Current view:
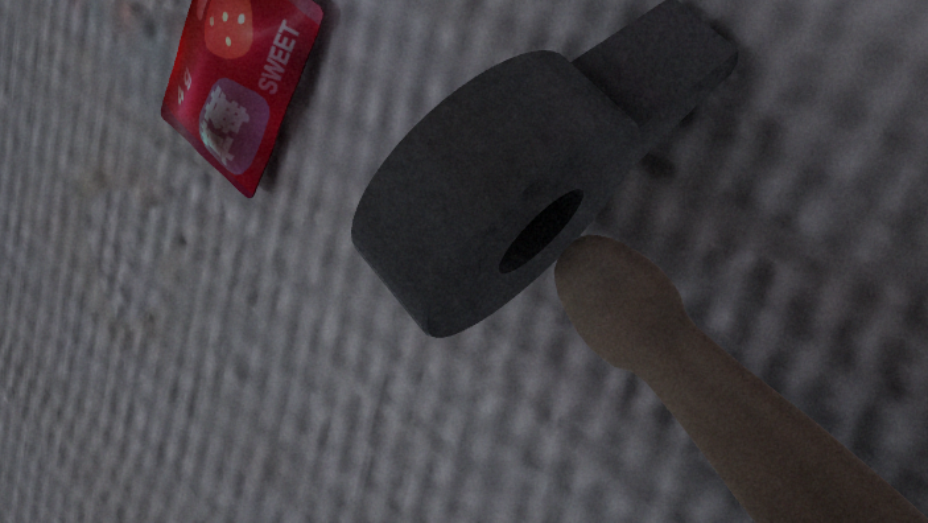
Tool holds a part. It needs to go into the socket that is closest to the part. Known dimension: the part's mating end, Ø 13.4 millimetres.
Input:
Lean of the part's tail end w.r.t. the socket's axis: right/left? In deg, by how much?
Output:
right, 1°
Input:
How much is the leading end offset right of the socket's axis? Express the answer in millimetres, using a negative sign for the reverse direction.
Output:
0.8
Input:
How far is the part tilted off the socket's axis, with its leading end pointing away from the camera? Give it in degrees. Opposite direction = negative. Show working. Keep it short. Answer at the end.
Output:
If it were straight, the part would be seen about 78° from end-on
It's seen about 81° from end-on
Its tail end leans 81 - 78 = 3° farther from the camera, so its leading end points closer to the camera
=> -3
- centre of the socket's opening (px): (542, 231)
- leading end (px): (567, 247)
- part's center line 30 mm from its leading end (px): (736, 420)
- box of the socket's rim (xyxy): [498, 189, 583, 273]
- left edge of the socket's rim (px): (500, 273)
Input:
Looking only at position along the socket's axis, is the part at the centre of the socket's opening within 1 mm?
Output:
no
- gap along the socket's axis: 4.1 mm
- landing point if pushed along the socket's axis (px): (546, 226)
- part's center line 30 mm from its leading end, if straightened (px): (735, 424)
